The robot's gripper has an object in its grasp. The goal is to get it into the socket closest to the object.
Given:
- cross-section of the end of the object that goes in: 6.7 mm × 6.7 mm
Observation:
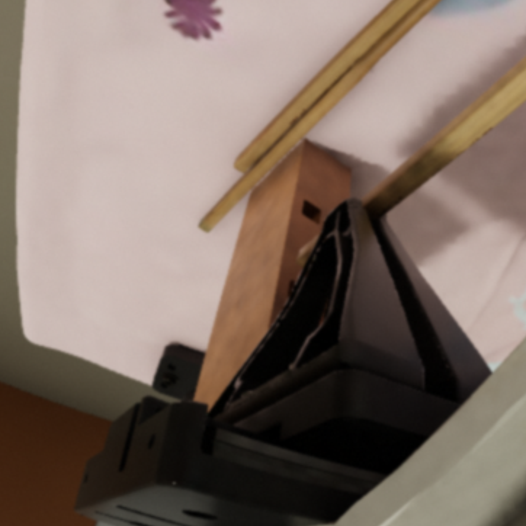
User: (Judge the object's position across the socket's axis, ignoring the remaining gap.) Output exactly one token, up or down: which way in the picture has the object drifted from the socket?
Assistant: up
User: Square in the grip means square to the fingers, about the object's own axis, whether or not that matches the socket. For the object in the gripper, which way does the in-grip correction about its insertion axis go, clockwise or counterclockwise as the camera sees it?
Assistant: counterclockwise
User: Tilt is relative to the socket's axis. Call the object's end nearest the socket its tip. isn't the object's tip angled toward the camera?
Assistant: no
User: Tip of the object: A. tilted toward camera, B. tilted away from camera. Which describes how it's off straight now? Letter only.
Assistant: B
